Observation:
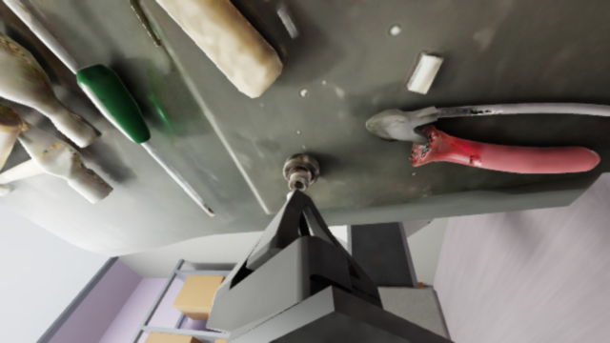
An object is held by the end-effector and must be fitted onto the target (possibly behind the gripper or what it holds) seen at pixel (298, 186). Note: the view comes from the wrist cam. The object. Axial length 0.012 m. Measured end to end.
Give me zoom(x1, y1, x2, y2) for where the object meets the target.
zoom(250, 130, 350, 230)
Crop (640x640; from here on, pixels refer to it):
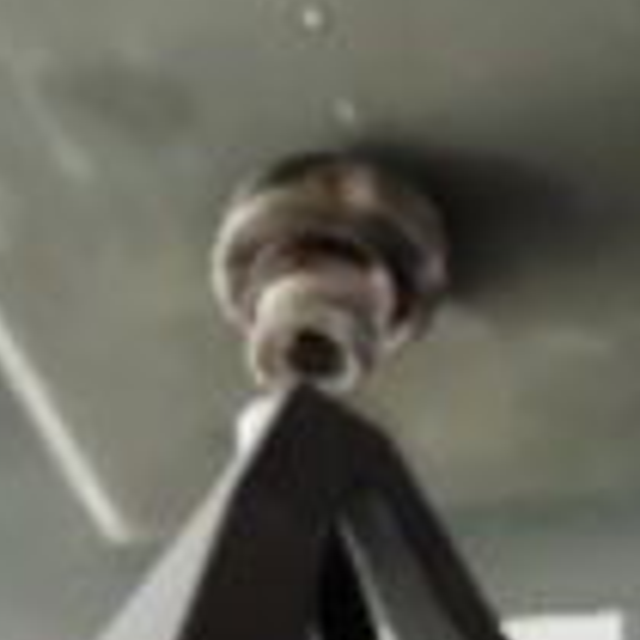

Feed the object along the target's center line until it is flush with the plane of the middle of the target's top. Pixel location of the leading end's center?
(295, 374)

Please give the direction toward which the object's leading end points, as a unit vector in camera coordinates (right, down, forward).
[-0.16, -0.67, 0.72]

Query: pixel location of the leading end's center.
(284, 420)

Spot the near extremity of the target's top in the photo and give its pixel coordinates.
(322, 317)

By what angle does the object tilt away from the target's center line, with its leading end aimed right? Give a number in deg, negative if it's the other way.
-17

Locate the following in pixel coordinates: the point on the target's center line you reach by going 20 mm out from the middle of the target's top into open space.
(283, 487)

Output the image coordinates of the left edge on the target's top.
(247, 349)

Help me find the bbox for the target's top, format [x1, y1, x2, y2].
[246, 315, 376, 410]

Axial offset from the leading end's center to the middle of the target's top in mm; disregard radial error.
7.9 mm

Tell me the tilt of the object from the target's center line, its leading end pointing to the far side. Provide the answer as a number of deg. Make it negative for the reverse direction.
0

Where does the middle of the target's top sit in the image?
(311, 364)

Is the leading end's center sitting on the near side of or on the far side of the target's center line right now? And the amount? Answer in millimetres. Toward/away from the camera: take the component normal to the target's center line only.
2.2 mm to the far side
